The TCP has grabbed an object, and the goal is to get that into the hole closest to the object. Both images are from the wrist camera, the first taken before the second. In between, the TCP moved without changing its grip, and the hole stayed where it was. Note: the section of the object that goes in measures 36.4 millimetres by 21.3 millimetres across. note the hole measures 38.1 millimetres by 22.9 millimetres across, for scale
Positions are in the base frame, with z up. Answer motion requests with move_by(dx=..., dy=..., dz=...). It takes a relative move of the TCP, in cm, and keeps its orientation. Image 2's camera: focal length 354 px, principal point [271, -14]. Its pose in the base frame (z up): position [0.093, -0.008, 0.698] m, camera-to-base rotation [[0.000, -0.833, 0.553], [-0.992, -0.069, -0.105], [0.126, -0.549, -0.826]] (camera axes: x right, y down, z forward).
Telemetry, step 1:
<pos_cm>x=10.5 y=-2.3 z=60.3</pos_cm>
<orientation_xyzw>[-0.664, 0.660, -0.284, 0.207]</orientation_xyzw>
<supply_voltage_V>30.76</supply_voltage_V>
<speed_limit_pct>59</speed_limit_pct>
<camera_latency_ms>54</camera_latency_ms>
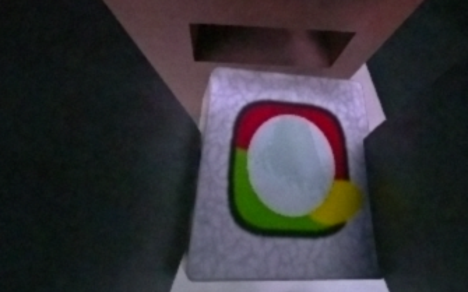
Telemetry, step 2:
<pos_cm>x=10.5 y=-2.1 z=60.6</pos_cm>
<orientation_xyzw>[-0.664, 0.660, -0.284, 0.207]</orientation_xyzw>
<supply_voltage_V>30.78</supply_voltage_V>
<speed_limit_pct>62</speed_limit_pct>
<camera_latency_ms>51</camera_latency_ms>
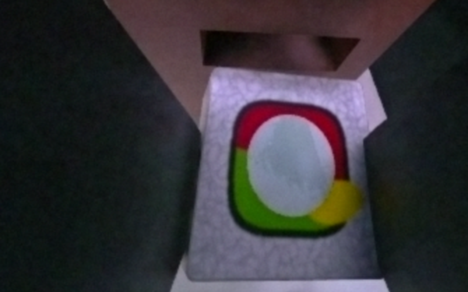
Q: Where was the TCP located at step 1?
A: x=10.5 y=-2.3 z=60.3
